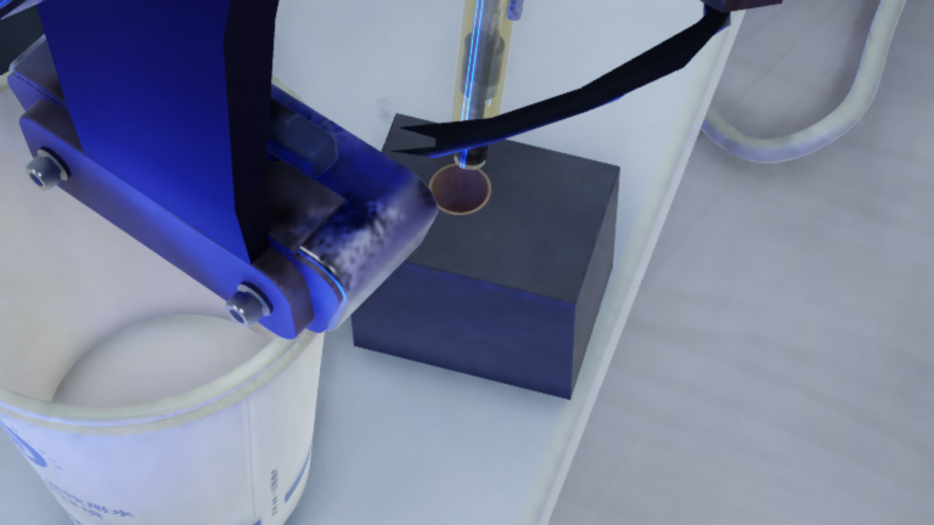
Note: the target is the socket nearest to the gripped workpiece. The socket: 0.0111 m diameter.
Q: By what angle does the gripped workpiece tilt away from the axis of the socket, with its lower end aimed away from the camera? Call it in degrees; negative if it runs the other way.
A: -10
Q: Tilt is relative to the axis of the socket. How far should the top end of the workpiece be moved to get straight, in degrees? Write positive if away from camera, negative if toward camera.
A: -10°
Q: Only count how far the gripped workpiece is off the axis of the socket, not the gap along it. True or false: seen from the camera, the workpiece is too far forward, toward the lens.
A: False
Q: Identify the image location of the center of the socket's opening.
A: (459, 188)
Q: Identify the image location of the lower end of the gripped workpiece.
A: (469, 159)
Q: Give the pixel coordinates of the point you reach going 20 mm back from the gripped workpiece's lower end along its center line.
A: (479, 84)
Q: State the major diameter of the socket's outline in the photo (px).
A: 57
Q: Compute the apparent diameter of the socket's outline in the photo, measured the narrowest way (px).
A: 47
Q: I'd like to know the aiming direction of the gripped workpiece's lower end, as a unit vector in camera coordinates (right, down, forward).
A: [-0.09, 0.67, 0.73]
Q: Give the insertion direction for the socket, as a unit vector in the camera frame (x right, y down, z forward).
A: [0.01, 0.53, 0.85]
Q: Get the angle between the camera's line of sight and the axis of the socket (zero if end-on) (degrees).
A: 34
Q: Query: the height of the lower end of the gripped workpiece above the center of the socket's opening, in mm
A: 2
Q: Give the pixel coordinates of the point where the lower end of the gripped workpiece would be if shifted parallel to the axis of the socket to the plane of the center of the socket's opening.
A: (469, 164)
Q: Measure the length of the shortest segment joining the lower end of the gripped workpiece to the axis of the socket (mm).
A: 6
